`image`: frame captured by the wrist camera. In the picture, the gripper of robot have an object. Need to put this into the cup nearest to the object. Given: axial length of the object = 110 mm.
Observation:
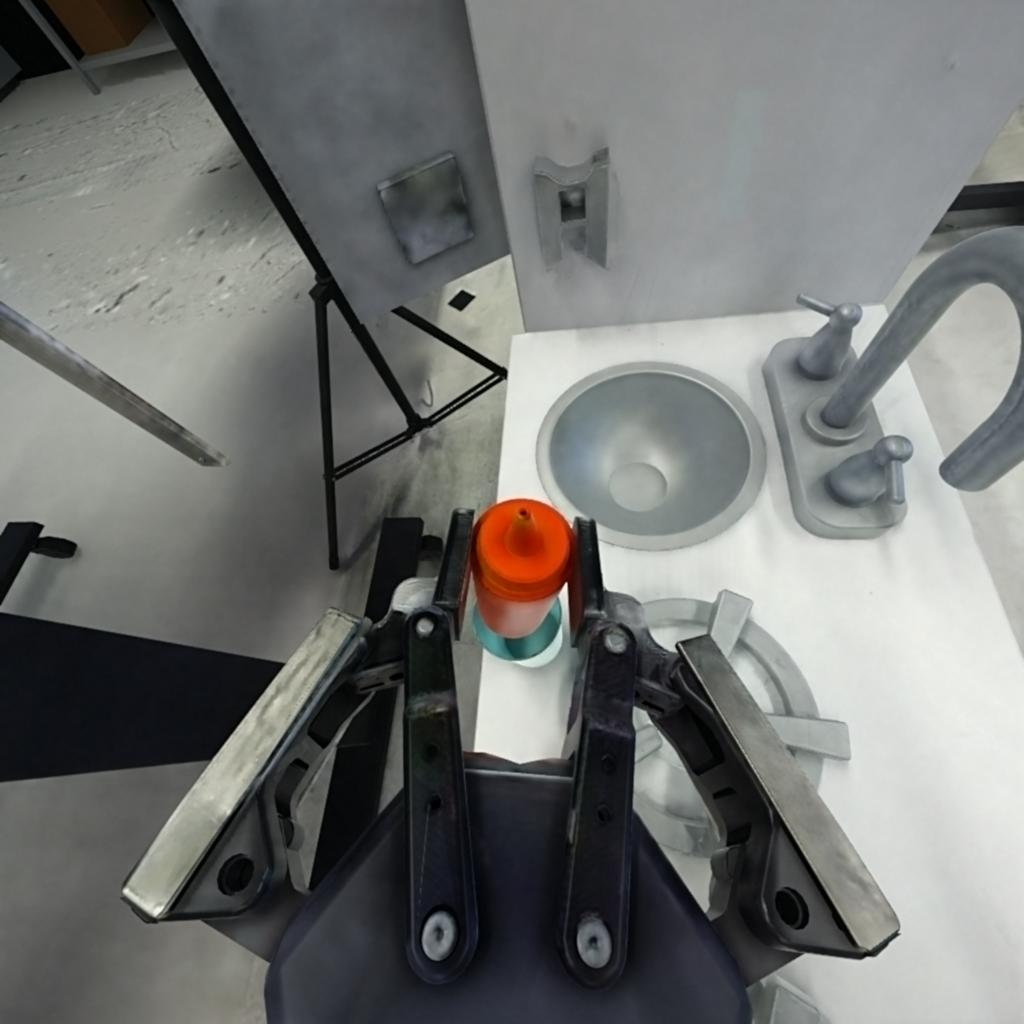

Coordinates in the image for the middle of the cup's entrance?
(515, 613)

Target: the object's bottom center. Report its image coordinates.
(512, 602)

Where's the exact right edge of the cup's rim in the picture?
(559, 611)

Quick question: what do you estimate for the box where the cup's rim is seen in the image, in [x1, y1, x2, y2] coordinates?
[473, 571, 559, 658]

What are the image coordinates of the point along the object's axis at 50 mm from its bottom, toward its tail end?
(517, 575)

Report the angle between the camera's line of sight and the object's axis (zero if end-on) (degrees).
12.2°

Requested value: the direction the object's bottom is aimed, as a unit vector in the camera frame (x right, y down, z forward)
[-0.04, 0.40, 0.92]

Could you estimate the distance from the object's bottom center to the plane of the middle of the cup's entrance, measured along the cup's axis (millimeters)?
11.9 mm

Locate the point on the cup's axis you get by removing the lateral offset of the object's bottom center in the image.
(512, 607)

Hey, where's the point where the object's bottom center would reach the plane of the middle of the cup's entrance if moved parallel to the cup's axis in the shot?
(516, 608)

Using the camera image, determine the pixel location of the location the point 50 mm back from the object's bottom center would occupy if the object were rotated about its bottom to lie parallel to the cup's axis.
(491, 572)

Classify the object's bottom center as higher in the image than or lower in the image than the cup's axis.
higher

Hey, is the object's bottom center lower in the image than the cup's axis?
no

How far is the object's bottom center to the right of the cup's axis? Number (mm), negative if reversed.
0.3

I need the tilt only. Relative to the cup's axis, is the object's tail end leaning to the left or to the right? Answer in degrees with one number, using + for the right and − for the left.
11.7

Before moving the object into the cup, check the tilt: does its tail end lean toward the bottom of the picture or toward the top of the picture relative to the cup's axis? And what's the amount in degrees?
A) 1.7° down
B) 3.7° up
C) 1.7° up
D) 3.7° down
A
